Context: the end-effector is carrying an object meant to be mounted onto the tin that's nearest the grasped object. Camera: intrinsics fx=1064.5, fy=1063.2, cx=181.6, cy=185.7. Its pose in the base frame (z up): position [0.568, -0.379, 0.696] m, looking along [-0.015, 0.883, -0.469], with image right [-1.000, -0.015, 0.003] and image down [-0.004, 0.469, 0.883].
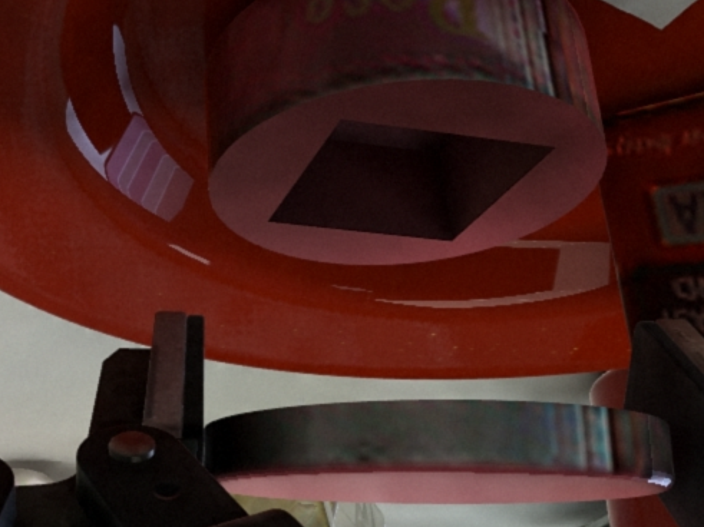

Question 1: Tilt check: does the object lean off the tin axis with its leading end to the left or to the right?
right
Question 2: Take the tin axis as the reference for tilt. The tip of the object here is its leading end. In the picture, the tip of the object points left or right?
right
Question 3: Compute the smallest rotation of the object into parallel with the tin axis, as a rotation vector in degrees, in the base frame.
[8, -1, 0]
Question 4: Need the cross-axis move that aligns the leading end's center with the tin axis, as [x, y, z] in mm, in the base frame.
[-1.5, 3.6, 0.0]
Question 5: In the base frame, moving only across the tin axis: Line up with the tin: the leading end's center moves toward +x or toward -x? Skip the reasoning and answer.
-x
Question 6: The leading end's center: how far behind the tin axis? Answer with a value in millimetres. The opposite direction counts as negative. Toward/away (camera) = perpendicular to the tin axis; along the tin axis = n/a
-3.8
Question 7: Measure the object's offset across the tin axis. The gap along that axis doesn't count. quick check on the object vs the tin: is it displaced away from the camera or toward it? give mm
toward the camera, 3.8 mm
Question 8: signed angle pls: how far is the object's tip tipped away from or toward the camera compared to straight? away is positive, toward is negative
-7.8°
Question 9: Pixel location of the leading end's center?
(426, 432)
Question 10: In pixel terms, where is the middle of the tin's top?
(402, 186)
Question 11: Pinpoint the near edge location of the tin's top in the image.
(390, 81)
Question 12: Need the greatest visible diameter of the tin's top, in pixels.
402 px
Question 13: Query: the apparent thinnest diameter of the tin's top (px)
182 px
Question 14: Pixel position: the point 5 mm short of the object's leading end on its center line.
(428, 467)
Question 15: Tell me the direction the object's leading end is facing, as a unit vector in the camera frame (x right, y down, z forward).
[0.02, -0.94, 0.34]
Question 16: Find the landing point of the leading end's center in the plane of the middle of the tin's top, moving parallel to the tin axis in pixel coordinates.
(397, 176)
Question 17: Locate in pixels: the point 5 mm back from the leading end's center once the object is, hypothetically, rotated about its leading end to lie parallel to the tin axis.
(430, 466)
